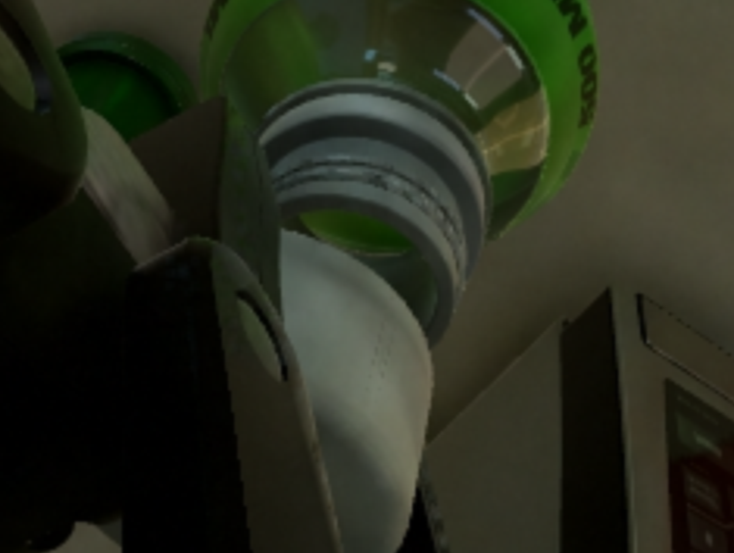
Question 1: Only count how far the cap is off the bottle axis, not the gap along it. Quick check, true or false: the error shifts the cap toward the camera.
True
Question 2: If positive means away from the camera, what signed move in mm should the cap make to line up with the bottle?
+4.9 mm
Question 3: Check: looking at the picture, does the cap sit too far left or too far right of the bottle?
Too far left
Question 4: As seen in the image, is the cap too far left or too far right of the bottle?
Too far left
